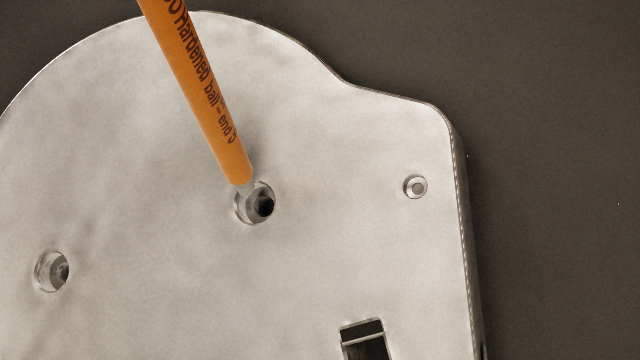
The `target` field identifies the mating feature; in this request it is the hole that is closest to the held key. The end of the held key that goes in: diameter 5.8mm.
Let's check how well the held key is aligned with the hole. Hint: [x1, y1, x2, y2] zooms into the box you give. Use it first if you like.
[200, 130, 330, 260]
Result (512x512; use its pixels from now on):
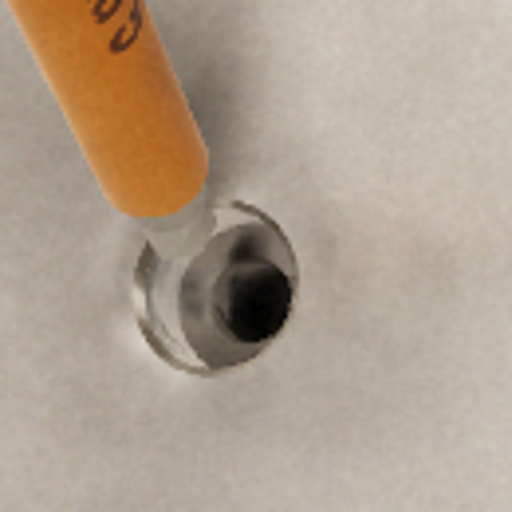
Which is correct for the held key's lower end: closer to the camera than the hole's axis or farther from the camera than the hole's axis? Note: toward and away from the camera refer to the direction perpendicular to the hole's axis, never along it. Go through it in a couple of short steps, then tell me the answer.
Leading end at [183, 233], hole at [215, 287]
Gap along the axis ≈ 3.3 mm
Pushed straight in, it lands at [202, 241]
Its miss has a component of 28.5 px farther from the camera
Scale that way ≈ 12.44 px/mm
Offset = 28.5 / 12.44 = 2.3 mm
So: Farther
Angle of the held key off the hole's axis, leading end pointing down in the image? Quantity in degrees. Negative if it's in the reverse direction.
18
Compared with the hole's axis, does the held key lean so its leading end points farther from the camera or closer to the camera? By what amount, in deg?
7° farther
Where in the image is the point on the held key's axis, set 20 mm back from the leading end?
[129, 113]
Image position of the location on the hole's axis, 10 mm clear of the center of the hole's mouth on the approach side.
[157, 267]
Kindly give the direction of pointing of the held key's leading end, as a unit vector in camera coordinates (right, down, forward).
[0.09, 0.41, 0.91]
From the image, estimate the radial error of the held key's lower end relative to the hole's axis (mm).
3.7
